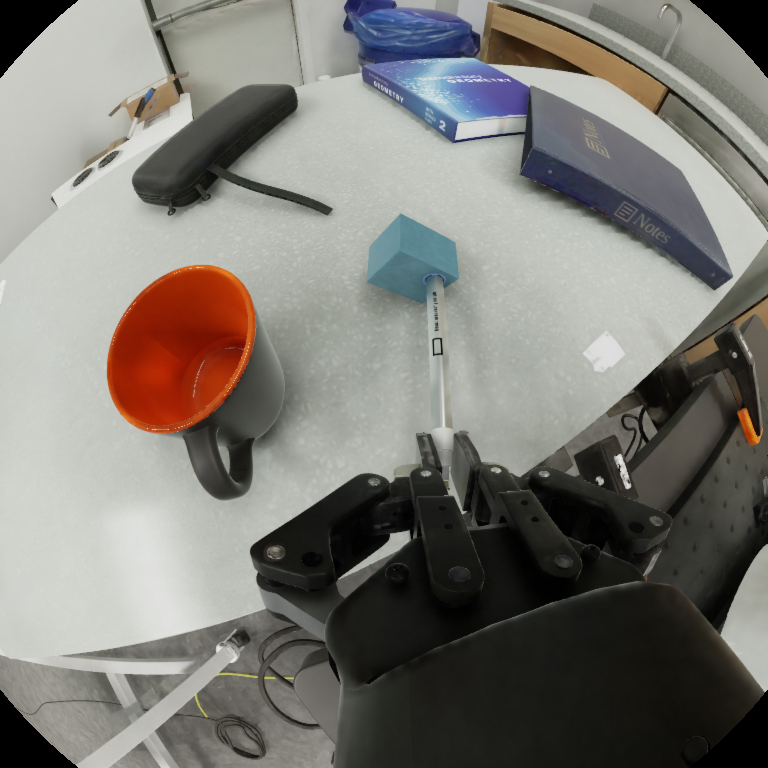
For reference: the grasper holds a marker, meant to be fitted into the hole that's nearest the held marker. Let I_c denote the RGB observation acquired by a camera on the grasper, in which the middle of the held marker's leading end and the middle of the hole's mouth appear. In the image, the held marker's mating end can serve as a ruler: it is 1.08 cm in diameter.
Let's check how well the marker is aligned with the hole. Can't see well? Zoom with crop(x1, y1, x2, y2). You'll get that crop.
crop(380, 230, 480, 330)
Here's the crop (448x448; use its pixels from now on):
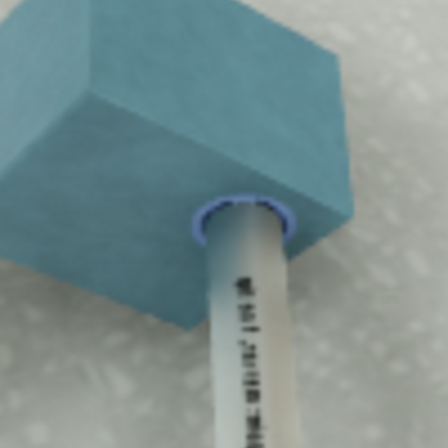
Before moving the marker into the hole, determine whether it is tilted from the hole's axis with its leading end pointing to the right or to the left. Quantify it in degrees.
Left, 1.5 degrees
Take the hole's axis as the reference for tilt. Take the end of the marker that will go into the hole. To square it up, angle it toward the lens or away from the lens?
Toward the lens
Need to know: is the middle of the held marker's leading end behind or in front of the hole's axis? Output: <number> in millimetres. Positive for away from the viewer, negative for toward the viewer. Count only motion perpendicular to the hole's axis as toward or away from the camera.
-3.2
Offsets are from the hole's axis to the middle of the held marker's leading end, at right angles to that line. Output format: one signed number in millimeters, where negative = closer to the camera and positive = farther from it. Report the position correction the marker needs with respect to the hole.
3.2
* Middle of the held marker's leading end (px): (242, 223)
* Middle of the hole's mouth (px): (243, 226)
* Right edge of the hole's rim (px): (287, 225)
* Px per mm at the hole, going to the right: 6.9
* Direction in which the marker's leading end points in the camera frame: [0.03, -0.90, 0.43]
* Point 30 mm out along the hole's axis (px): (250, 405)
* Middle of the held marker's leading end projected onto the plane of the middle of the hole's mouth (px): (242, 213)
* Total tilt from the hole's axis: 6.9 degrees
